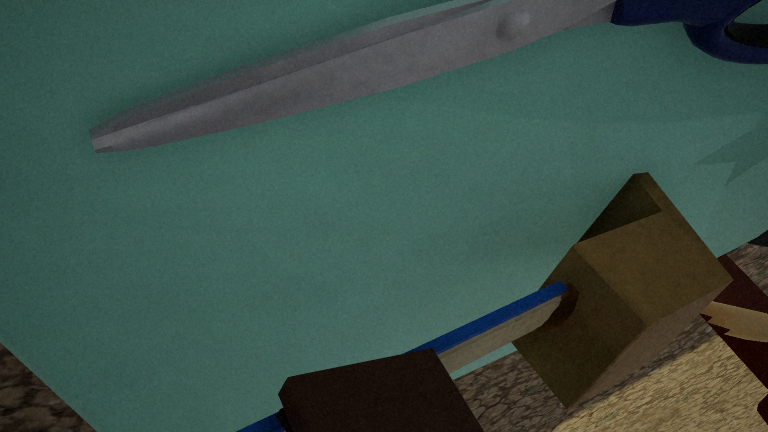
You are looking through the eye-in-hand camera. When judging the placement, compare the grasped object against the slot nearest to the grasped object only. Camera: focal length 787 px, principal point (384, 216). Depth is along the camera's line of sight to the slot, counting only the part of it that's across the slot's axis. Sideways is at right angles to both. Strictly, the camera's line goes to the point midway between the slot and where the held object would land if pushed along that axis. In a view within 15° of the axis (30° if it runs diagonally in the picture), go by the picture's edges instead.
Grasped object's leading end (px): (552, 301)
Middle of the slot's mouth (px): (557, 308)
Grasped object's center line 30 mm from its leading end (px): (460, 346)
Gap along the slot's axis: 0.8 mm
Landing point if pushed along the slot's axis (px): (554, 300)
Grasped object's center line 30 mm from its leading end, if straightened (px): (458, 343)

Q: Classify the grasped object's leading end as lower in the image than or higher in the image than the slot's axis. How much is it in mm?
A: Higher, 1.7 mm

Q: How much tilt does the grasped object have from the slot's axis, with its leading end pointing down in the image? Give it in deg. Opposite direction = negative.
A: -1.5

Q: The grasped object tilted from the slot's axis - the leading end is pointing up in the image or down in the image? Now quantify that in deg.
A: Up, 1.5°

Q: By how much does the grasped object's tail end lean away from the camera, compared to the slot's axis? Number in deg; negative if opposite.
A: -0.5

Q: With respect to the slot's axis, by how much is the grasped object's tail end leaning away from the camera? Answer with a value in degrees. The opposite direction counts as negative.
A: -0.5
